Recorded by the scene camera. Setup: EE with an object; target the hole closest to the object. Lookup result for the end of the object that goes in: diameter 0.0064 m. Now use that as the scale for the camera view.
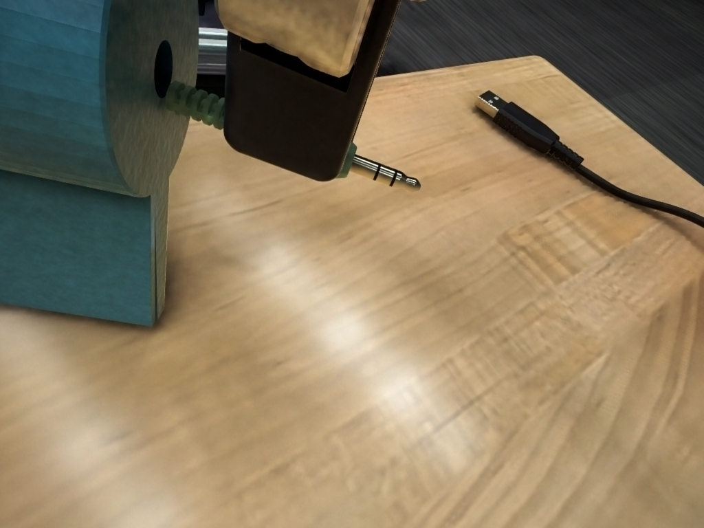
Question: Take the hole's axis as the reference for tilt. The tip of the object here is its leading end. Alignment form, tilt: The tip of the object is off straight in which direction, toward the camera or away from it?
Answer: The tip is off straight by 6.3° away from the camera.
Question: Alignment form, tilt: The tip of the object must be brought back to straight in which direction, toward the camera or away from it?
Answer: The tip must be brought back 6.3° toward the camera.
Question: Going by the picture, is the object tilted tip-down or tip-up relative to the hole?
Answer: tip-up
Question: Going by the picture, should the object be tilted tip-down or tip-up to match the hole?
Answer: tip-down
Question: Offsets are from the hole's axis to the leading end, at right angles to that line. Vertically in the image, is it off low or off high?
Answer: Low
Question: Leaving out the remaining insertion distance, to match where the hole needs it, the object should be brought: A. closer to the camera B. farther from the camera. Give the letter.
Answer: A
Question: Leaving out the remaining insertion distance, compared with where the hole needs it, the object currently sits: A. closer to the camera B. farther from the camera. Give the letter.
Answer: B
